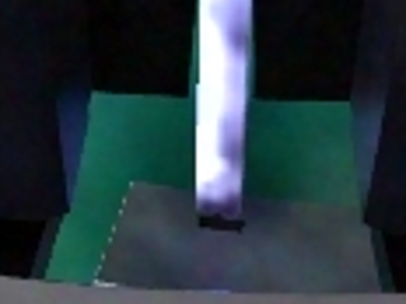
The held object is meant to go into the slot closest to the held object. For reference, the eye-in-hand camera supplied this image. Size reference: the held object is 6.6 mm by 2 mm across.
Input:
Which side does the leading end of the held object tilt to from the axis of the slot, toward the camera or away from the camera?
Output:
Toward

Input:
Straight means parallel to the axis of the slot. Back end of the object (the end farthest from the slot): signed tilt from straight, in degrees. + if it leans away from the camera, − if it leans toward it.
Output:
4°

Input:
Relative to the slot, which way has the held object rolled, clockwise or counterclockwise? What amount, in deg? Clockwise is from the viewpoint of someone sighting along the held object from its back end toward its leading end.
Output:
Can't tell exactly from this view: probably between 24° clockwise and 5° counterclockwise. I'd look again from closer, or from another side.

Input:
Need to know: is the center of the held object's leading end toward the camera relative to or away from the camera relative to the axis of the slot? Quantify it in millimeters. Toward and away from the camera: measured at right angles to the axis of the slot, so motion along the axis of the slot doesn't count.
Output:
Away, 0.3 mm

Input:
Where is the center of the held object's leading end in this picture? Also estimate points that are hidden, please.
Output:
(218, 210)

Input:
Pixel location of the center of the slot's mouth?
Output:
(219, 223)

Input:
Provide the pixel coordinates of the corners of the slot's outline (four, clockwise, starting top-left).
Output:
(197, 214), (244, 220), (242, 232), (194, 226)

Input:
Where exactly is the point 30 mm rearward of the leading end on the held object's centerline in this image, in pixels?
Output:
(224, 41)

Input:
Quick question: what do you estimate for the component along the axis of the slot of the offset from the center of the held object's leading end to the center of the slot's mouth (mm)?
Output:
2.7 mm

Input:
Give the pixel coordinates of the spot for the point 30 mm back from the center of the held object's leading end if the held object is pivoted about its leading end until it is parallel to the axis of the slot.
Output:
(223, 50)
